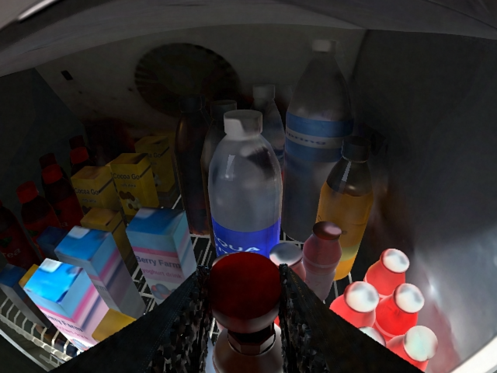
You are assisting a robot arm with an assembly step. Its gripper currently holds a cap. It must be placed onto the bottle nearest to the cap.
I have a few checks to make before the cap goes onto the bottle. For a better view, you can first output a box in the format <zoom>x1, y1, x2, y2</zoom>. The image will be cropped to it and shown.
<zoom>180, 223, 330, 373</zoom>
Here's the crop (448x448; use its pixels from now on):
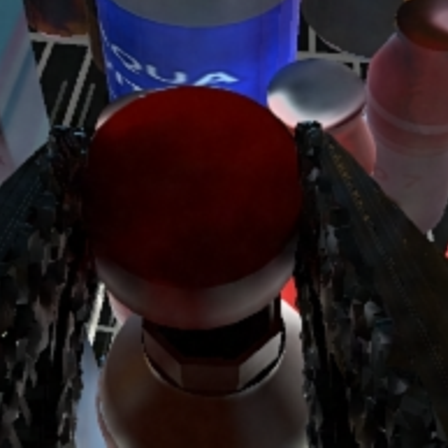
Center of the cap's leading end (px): (194, 225)
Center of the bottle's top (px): (212, 304)
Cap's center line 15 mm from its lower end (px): (192, 180)
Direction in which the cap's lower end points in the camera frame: [0.01, 0.74, 0.68]
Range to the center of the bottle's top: 13.5 cm
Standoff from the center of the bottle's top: 27.8 mm
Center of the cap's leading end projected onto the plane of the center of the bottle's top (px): (199, 314)
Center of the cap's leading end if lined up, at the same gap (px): (210, 214)

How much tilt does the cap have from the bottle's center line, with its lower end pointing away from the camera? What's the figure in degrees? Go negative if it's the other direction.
12

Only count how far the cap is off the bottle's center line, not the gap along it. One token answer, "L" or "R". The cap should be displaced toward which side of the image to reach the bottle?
R

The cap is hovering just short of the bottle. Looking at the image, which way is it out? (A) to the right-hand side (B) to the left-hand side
B

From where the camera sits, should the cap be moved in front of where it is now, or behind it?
behind

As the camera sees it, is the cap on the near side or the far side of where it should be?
the near side
